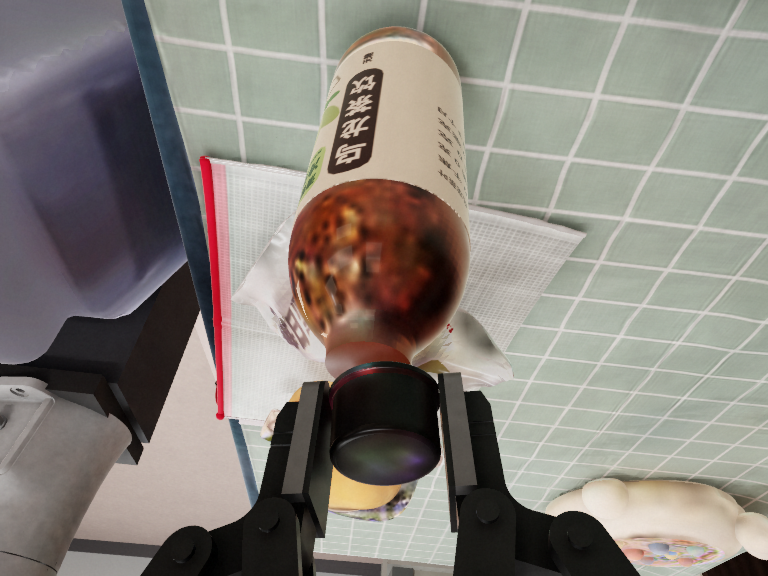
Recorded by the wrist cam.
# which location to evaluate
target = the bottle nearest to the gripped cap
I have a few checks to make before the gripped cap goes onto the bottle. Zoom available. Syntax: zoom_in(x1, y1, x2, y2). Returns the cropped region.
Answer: zoom_in(260, 290, 480, 510)
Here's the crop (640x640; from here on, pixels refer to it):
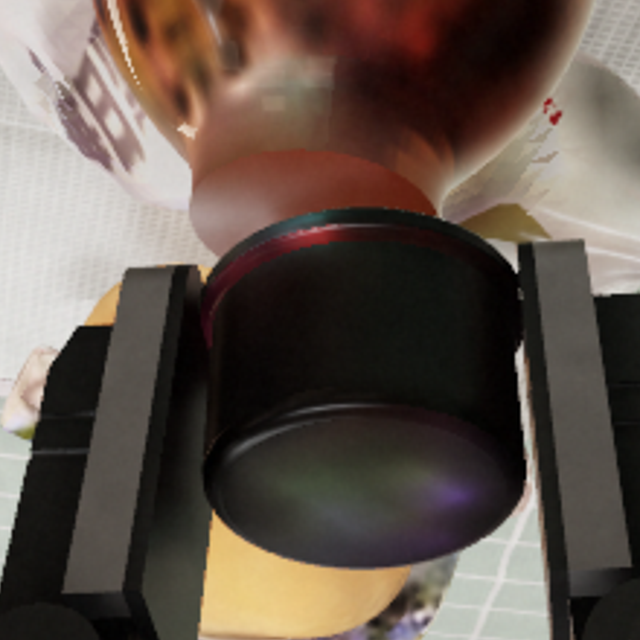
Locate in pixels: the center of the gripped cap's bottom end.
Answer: (362, 311)
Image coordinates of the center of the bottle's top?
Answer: (313, 223)
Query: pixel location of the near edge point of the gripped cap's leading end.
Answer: (372, 204)
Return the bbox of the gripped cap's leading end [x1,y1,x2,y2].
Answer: [198, 205, 525, 403]
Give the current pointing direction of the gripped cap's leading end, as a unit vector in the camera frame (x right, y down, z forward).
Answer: [-0.01, -0.67, 0.74]
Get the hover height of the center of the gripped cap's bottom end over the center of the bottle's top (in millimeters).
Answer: 7.6
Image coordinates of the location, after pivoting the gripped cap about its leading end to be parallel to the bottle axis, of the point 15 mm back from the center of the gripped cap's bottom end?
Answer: (351, 448)
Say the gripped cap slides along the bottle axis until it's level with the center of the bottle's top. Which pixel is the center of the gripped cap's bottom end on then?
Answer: (367, 248)
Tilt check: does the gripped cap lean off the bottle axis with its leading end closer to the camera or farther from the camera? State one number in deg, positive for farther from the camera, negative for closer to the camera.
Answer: 7
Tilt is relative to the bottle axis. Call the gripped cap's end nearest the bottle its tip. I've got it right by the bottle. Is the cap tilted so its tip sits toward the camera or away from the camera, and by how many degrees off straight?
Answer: Tip away from the camera, 7°
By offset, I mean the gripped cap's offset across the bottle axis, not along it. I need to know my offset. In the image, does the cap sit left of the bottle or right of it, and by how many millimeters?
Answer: Right of it, 5.8 mm
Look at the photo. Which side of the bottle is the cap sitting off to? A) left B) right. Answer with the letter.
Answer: B
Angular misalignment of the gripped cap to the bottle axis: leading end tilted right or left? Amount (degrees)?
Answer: 4° left
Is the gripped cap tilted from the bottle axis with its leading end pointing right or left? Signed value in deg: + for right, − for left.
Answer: -4
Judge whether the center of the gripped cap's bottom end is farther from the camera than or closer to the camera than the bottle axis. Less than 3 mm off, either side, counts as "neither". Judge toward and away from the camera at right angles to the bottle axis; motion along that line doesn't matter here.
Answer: Farther
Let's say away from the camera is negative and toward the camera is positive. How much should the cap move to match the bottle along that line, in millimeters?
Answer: +3.7 mm
